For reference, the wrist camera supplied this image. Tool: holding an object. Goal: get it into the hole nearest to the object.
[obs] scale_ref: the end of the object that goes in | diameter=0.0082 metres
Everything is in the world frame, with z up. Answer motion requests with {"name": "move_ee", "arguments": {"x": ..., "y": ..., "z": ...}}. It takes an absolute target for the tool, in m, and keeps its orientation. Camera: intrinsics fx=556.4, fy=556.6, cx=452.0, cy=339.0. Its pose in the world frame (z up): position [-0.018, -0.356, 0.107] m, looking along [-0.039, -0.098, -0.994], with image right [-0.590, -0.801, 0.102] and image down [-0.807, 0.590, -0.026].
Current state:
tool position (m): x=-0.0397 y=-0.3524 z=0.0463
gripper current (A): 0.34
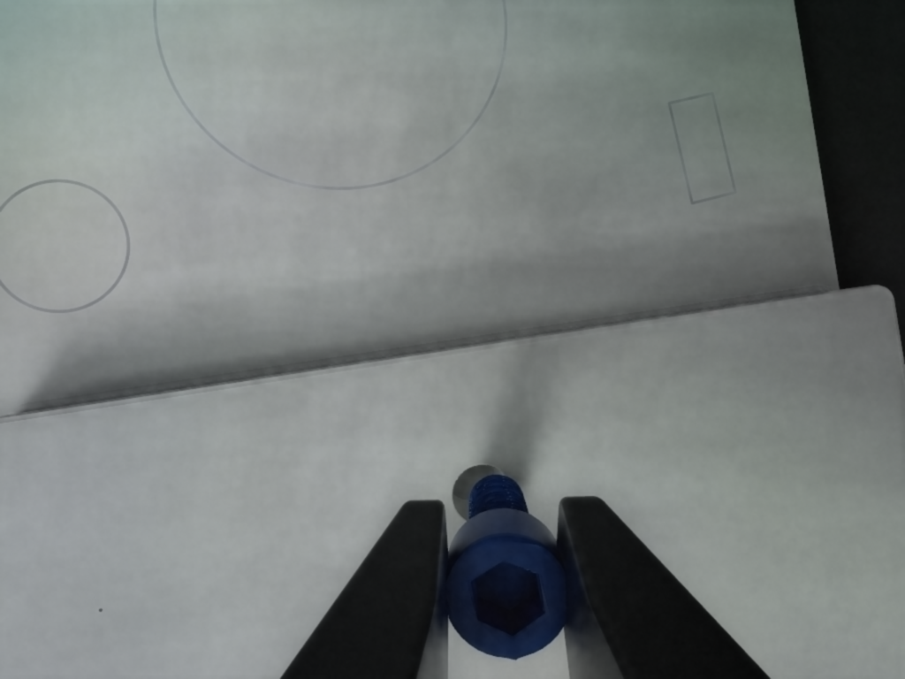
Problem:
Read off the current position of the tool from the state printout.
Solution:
x=-0.0397 y=-0.3524 z=0.0463
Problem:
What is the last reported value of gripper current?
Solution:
0.34 A
